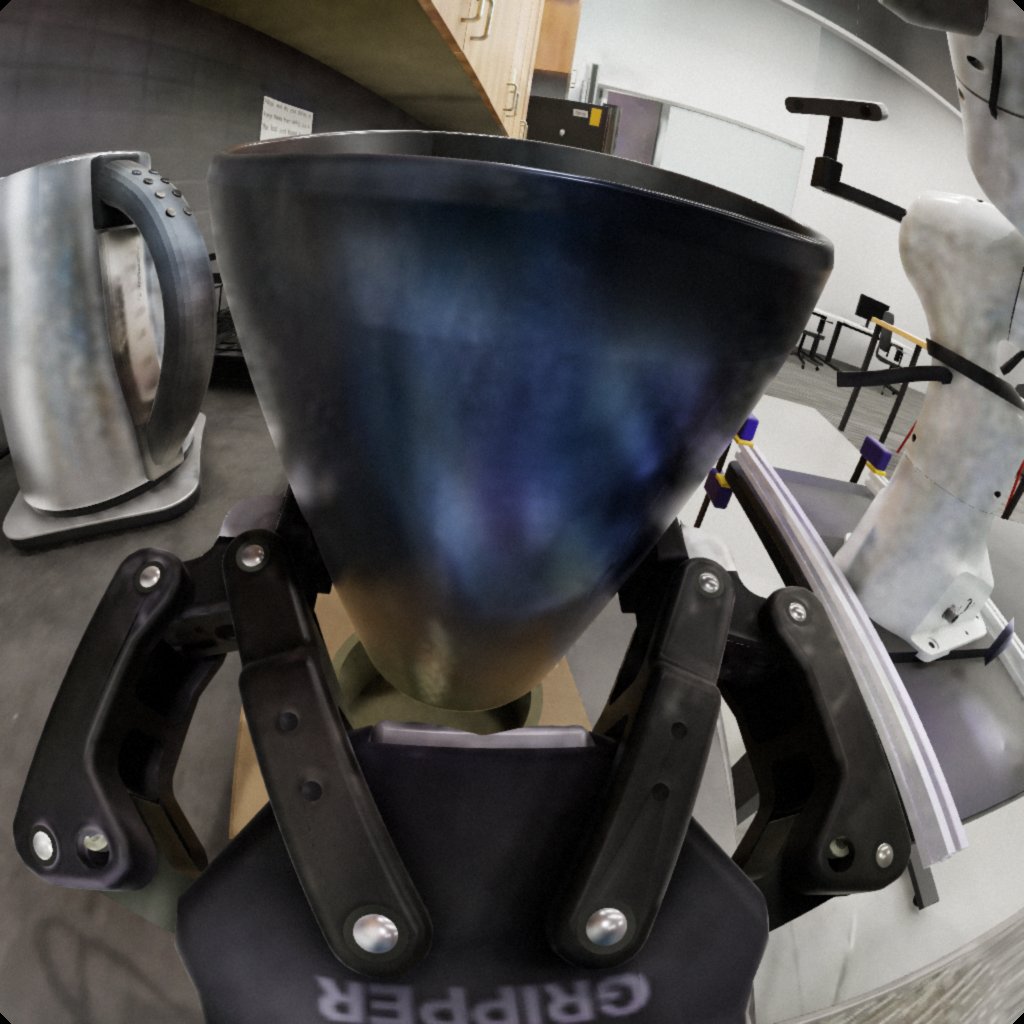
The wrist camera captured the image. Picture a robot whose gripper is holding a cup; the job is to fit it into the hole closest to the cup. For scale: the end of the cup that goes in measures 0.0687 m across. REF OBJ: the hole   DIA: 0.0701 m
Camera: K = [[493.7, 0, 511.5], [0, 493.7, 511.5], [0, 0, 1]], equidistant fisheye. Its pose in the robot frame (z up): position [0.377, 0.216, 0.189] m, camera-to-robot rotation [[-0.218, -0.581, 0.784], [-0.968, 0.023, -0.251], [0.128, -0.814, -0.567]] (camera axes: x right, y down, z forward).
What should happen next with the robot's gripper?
Swing the cup's back end 10 degrees further from the camera, pivoting on its leading end. Shift the cup 8.0 mm to the left and 0.9 mm further from the camera. Then push it straight in.
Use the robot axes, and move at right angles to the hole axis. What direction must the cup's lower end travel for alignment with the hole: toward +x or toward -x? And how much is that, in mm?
2.2 mm +x
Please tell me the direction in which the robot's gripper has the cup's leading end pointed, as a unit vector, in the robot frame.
[0.17, -0.02, -0.99]
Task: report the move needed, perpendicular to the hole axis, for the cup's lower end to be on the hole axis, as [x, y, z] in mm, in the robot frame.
[2.2, 7.7, 0.0]
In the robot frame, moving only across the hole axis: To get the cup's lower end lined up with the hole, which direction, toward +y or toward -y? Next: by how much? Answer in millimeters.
7.7 mm +y
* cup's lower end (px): [461, 623]
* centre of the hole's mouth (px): [434, 685]
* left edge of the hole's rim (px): [338, 676]
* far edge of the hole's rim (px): [439, 614]
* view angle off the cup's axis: 32 degrees
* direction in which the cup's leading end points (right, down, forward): [-0.14, 0.70, 0.70]
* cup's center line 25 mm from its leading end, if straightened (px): [467, 562]
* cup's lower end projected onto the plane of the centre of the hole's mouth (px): [456, 688]
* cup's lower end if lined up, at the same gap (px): [435, 619]
